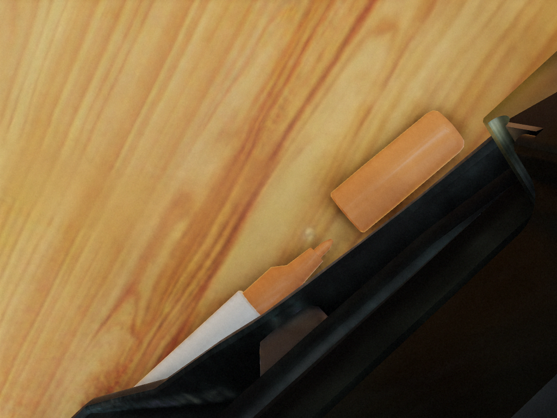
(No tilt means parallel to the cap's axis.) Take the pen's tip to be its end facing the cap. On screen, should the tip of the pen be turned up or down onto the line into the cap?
down

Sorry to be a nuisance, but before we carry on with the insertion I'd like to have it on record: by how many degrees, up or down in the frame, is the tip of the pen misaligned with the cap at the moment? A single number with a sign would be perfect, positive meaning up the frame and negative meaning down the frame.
+3°

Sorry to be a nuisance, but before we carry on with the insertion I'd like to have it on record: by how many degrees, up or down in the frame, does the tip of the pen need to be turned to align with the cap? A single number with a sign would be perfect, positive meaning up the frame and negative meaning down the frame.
-3°

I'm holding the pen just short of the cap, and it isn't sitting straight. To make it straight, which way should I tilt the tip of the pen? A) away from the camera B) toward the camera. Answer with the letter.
B

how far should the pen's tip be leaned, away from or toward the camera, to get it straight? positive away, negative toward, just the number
-12°

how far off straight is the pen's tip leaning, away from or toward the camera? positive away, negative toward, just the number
+12°

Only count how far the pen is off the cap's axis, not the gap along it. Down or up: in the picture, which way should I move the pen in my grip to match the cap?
up
